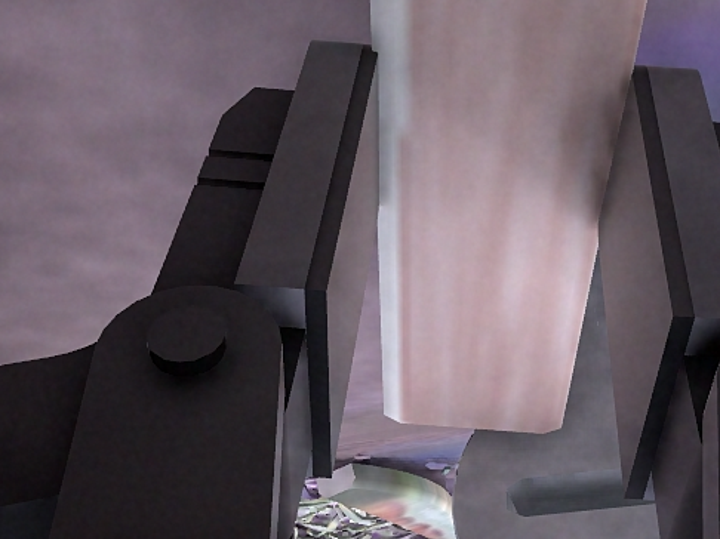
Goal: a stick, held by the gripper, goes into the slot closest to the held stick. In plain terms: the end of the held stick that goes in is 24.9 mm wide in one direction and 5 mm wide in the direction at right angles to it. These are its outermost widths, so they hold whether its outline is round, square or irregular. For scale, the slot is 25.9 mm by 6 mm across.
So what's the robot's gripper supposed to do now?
Tilt the stick's rear end 15.6° left, pivoting on its leading end. Turn it 4.2° counterclockwise, as seen from its rear end. Shift the stick 11.7 mm right and 9.9 mm towards the camera. Then slide it straight in.
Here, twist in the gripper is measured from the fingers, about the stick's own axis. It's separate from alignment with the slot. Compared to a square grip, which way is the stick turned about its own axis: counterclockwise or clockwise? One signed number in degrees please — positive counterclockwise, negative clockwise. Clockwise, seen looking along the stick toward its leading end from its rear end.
-0.8
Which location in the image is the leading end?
(473, 413)
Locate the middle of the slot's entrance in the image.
(592, 490)
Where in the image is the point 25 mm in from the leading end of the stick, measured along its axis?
(482, 305)
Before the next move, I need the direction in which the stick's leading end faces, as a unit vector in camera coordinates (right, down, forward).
[-0.05, 0.66, 0.75]
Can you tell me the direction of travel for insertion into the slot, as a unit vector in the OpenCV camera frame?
[0.21, 0.58, 0.79]
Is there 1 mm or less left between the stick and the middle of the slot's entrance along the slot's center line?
No
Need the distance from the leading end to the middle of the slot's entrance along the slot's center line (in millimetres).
17.4
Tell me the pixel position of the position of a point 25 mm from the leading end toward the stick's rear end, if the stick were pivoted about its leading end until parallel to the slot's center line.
(430, 322)
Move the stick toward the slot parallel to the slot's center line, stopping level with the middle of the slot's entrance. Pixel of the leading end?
(497, 462)
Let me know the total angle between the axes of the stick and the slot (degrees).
15.6
